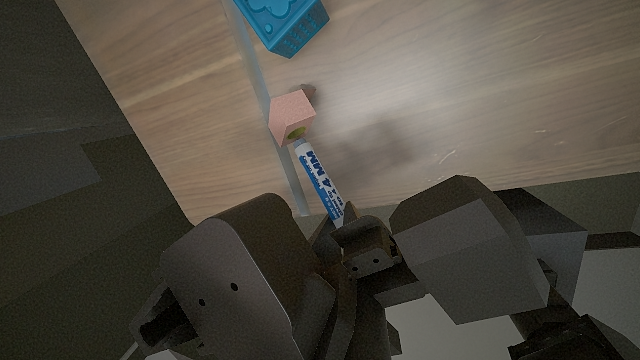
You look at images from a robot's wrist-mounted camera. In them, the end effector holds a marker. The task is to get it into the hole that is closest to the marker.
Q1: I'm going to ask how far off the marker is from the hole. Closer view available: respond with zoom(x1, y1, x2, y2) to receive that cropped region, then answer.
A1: zoom(260, 110, 360, 210)
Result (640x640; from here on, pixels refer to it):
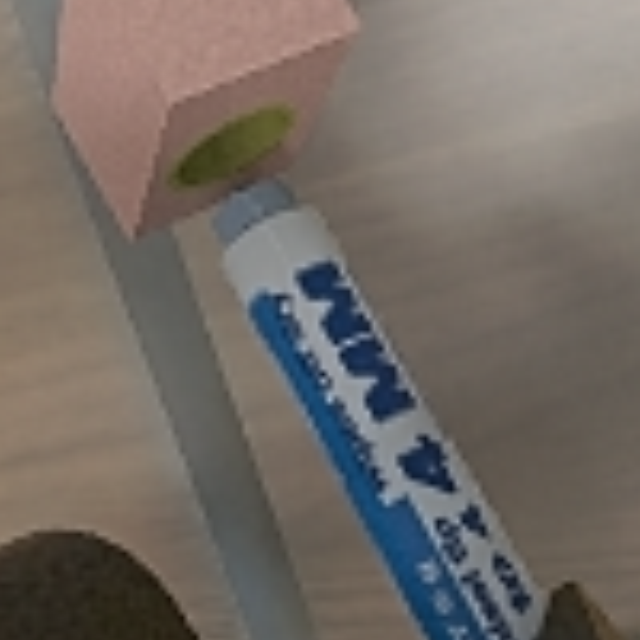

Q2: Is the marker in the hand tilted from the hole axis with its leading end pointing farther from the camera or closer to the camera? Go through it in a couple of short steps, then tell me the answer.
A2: If it were straight, the marker would be seen about 73° from end-on
It's seen about 68° from end-on
Its back end leans 73 - 68 = 5° closer to the camera, so its leading end points farther from the camera
=> farther
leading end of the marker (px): (239, 184)
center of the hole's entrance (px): (232, 149)
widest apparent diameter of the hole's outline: 127 px
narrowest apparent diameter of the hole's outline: 42 px
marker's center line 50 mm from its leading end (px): (399, 468)
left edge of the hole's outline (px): (177, 181)
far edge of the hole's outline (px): (242, 166)
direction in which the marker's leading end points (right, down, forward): [-0.49, -0.86, 0.15]
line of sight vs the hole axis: 71°
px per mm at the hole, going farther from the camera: 2.3
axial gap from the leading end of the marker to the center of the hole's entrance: 1.5 mm
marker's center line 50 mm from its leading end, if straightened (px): (404, 468)
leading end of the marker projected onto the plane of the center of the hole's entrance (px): (234, 176)
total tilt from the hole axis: 5°
